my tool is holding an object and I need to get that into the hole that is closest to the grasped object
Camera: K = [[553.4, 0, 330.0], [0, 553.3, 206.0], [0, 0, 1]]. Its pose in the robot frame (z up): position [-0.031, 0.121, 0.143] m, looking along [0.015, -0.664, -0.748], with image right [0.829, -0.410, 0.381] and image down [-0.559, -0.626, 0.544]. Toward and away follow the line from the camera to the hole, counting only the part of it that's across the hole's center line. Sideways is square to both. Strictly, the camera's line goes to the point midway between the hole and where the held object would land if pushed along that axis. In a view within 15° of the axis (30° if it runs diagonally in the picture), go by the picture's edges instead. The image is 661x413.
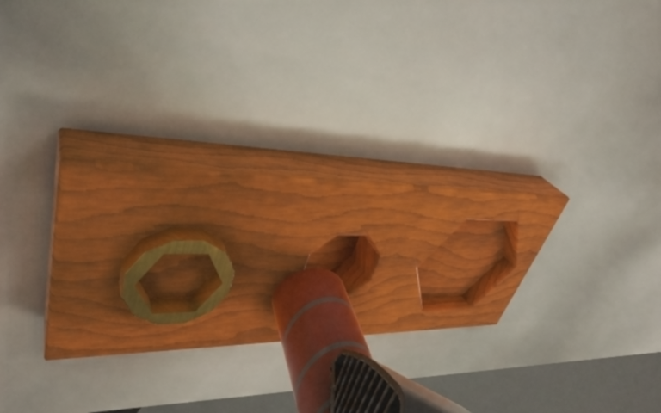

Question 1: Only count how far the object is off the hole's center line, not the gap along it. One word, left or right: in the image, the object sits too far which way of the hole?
left
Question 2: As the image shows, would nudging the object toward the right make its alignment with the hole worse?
No
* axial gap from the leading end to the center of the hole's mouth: 2 mm
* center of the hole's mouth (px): [341, 268]
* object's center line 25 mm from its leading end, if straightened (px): [337, 350]
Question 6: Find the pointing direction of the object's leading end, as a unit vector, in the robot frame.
[0.13, -0.04, -0.99]
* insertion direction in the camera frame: [-0.38, -0.54, 0.75]
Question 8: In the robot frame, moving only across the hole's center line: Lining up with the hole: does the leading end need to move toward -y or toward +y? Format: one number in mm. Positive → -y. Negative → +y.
1
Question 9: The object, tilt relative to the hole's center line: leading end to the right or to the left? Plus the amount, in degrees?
right, 7°
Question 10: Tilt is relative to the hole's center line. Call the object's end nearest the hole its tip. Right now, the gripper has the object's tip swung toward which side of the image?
Right
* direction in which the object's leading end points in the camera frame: [-0.25, -0.58, 0.77]
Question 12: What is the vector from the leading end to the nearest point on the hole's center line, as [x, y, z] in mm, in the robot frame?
[13.5, -1.3, 0.0]
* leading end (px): [307, 293]
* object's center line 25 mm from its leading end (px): [326, 354]
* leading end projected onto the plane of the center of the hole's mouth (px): [305, 289]
